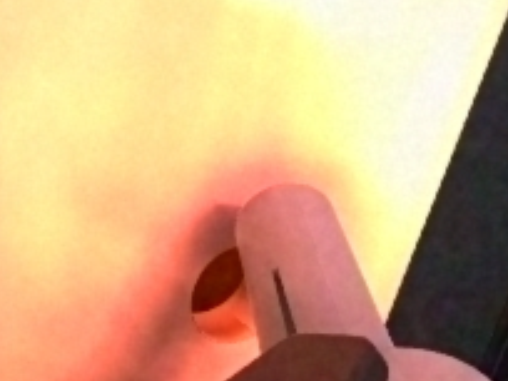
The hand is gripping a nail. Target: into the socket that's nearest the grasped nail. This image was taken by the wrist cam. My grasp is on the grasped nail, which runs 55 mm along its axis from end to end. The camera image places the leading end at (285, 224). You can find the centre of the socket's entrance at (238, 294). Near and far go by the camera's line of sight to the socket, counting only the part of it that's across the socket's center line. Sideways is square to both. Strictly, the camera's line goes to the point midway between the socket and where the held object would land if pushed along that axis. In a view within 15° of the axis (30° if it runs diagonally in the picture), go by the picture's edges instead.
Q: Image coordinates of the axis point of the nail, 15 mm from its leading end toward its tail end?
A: (306, 291)
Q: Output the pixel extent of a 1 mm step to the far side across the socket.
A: 5.3
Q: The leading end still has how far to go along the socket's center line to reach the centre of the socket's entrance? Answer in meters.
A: 0.0111 m
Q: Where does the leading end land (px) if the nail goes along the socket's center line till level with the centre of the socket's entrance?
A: (246, 199)
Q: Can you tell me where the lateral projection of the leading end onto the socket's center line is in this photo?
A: (275, 324)
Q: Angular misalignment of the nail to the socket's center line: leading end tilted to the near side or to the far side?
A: far side
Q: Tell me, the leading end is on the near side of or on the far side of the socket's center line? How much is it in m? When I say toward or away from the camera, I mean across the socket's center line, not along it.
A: 0.0091 m to the near side
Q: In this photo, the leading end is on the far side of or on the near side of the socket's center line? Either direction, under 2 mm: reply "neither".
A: near side
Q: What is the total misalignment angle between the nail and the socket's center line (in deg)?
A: 23
